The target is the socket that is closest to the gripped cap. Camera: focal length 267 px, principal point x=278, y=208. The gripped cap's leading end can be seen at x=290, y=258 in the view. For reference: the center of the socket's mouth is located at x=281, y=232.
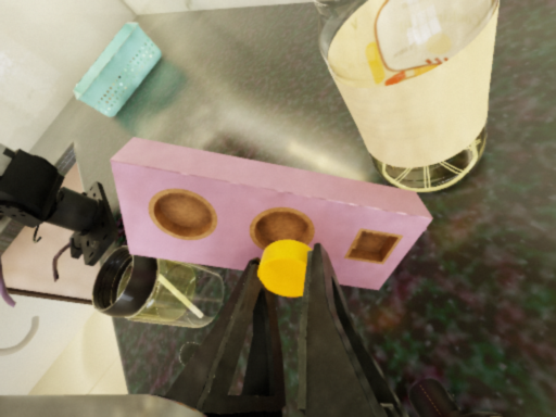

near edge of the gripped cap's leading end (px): x=290, y=238
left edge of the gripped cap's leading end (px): x=263, y=256
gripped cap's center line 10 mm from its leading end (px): x=287, y=274
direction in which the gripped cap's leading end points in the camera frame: [0.16, -0.59, 0.79]
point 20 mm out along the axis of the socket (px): x=281, y=260
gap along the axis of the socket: 16.6 mm
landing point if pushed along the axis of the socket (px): x=289, y=236
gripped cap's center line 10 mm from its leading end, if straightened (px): x=290, y=274

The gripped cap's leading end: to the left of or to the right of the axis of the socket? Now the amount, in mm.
right, 4.4 mm

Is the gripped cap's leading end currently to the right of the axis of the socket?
yes

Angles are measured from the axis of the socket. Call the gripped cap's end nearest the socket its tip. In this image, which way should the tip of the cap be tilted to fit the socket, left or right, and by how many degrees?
Left, 8 degrees

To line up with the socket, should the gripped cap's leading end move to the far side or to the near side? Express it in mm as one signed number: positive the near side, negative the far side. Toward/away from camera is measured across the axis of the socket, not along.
+2.8
